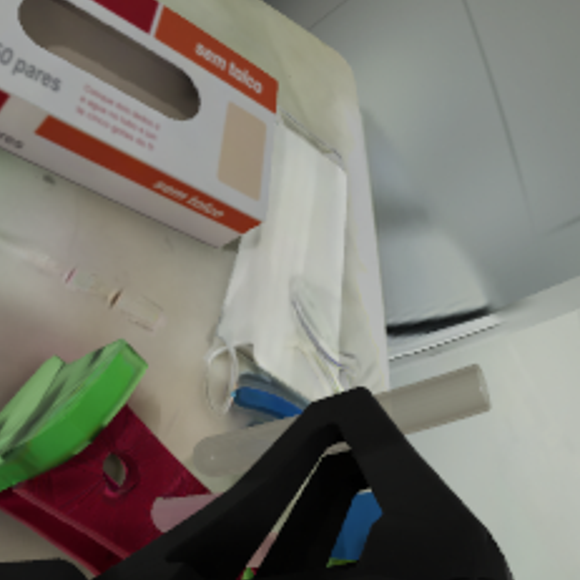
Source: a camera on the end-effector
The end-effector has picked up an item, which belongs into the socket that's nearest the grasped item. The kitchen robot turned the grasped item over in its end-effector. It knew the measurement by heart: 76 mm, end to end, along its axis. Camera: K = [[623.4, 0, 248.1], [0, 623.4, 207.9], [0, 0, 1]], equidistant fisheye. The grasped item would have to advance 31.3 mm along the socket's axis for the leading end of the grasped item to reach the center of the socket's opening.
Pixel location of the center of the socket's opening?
(121, 471)
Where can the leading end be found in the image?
(196, 460)
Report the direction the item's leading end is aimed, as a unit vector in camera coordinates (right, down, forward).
[-0.85, 0.36, 0.39]
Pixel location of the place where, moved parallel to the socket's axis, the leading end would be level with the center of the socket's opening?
(135, 469)
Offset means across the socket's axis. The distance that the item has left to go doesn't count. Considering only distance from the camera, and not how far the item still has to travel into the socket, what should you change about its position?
Move it closer to the camera
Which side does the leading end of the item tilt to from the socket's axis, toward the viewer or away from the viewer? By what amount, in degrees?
19° toward
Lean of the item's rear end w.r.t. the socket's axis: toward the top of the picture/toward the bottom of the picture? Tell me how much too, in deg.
2° up
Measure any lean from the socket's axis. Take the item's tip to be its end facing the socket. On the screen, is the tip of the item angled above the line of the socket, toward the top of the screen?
No
